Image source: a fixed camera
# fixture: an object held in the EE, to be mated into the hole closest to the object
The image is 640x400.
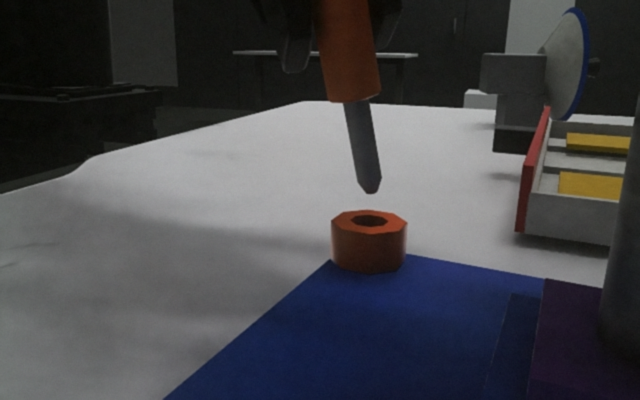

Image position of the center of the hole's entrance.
(369, 220)

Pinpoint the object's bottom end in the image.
(371, 192)

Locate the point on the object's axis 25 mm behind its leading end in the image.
(356, 106)

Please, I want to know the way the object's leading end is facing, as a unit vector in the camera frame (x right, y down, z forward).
[0.20, 0.92, 0.35]

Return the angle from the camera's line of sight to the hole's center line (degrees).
71

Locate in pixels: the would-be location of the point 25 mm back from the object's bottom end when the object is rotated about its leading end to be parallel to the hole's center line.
(375, 103)

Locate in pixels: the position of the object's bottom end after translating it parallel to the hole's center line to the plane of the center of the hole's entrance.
(370, 217)

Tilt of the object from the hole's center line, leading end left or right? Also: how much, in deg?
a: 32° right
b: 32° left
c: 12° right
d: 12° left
c

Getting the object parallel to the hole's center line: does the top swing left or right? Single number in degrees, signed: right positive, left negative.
+12

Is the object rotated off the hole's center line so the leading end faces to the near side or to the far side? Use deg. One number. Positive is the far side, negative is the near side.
+6

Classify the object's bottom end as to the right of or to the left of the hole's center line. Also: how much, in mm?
0.4 mm right

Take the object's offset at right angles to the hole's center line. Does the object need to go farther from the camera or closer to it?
Closer to the camera, by 2.9 mm.

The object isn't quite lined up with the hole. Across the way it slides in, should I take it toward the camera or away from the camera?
toward
